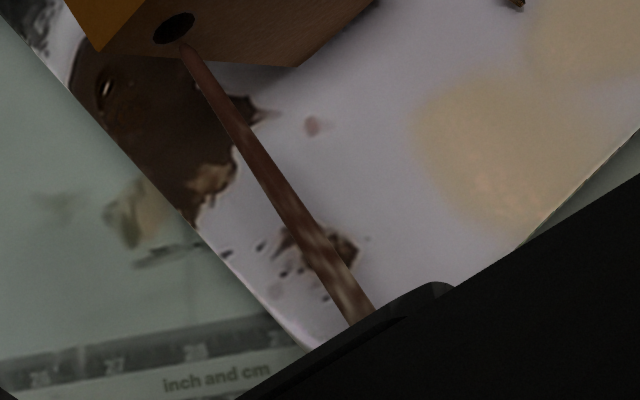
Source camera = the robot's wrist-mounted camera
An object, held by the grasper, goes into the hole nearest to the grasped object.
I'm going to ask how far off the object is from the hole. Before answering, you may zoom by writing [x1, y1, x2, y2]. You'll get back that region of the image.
[80, 0, 270, 190]
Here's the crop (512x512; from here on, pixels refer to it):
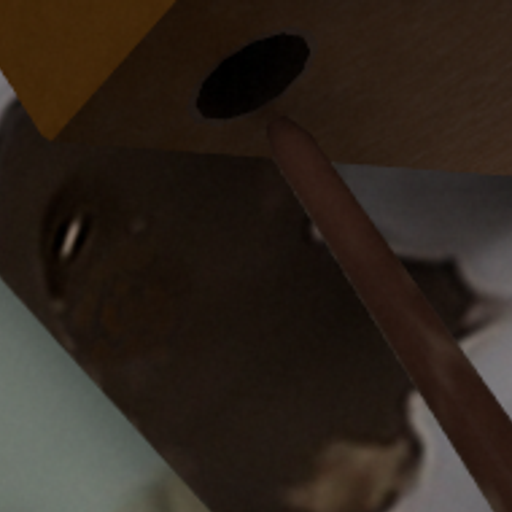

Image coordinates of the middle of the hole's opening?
(253, 77)

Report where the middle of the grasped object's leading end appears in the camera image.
(276, 122)

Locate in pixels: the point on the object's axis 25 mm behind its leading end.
(474, 422)

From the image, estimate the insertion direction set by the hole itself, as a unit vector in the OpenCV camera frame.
[-0.55, -0.82, 0.14]

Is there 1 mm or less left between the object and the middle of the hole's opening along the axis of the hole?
yes

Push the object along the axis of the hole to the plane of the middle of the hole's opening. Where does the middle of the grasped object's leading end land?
(270, 113)

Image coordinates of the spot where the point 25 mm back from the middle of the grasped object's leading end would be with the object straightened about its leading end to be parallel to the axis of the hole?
(471, 417)

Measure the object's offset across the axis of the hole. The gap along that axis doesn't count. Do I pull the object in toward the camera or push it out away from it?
Pull it in toward the camera, 5.9 mm.

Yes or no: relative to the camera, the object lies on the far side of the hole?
Yes

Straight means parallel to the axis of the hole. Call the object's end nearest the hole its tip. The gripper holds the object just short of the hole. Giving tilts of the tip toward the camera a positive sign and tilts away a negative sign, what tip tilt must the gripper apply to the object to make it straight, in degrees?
-4°
